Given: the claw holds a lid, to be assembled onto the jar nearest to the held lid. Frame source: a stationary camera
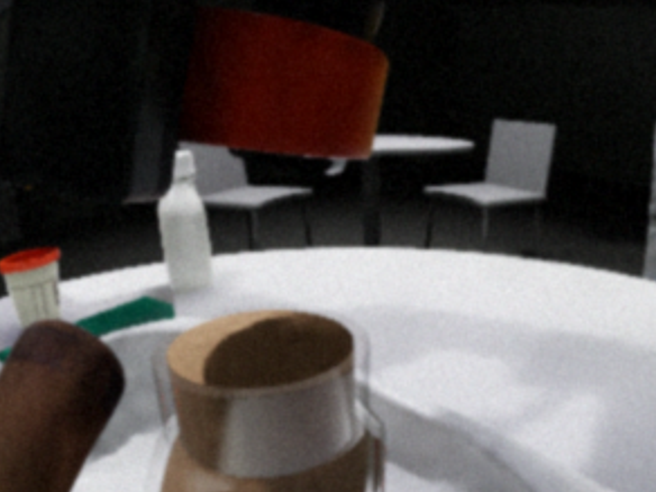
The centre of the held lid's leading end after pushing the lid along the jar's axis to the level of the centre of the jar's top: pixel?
(239, 358)

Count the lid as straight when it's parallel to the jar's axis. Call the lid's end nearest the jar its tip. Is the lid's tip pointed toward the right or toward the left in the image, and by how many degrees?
Toward the left, 12.2°

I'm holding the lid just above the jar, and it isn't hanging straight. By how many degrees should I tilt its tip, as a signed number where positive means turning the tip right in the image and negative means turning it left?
12.2°

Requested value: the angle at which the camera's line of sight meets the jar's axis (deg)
66.7

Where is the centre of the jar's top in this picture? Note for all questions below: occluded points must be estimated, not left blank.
(259, 342)

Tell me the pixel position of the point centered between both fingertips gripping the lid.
(205, 187)

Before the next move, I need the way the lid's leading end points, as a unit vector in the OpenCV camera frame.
[-0.19, 0.88, 0.43]

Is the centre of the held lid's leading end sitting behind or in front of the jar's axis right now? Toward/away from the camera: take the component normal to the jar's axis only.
In front

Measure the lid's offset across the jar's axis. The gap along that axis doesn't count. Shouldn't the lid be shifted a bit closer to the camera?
No

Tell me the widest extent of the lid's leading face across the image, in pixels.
305

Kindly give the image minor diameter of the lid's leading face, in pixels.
23

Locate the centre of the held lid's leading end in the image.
(219, 132)
